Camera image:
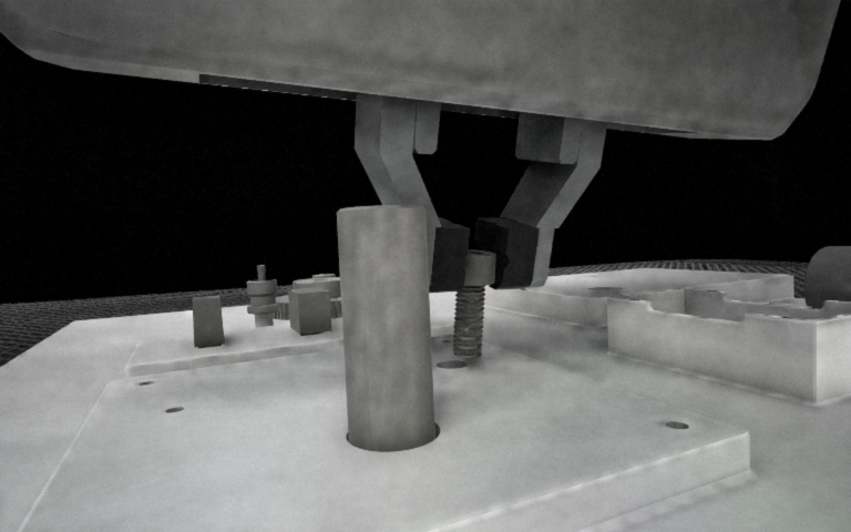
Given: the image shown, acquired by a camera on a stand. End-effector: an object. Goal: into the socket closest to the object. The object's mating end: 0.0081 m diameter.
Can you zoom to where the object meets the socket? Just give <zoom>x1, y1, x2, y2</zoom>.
<zoom>390, 230, 540, 380</zoom>
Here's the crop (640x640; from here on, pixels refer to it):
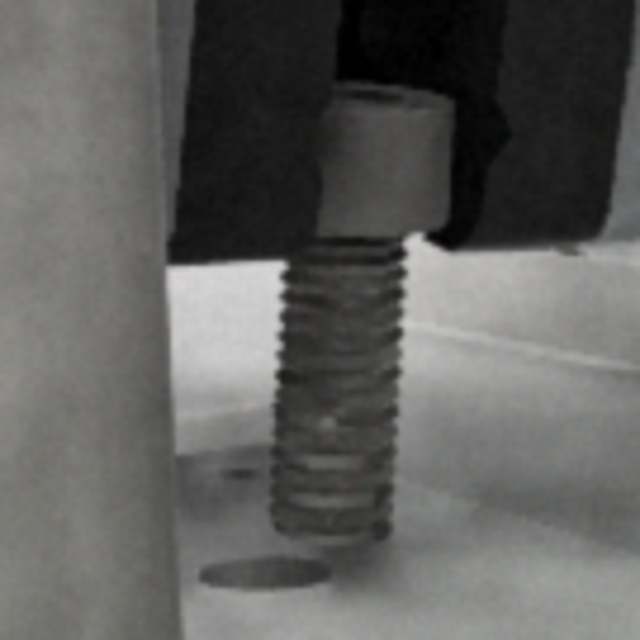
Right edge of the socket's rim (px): [334, 569]
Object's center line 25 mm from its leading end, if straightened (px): [314, 143]
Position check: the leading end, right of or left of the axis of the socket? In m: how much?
Right, 0.004 m
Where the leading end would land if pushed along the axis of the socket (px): [331, 569]
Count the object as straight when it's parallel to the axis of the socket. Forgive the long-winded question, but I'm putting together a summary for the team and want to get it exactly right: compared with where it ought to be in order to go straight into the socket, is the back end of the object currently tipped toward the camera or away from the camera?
Toward
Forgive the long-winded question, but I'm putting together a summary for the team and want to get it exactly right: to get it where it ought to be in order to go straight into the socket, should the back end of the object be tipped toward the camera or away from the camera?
Away
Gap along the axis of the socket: 0.003 m
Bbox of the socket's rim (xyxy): [198, 554, 333, 589]
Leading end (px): [329, 525]
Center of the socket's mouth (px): [265, 571]
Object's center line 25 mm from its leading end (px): [350, 146]
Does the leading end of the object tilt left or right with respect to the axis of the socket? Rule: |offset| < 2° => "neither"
Left
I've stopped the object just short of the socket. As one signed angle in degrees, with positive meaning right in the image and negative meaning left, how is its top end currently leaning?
5°
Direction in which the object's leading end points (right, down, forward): [-0.04, 0.99, 0.15]
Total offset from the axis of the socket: 0.004 m
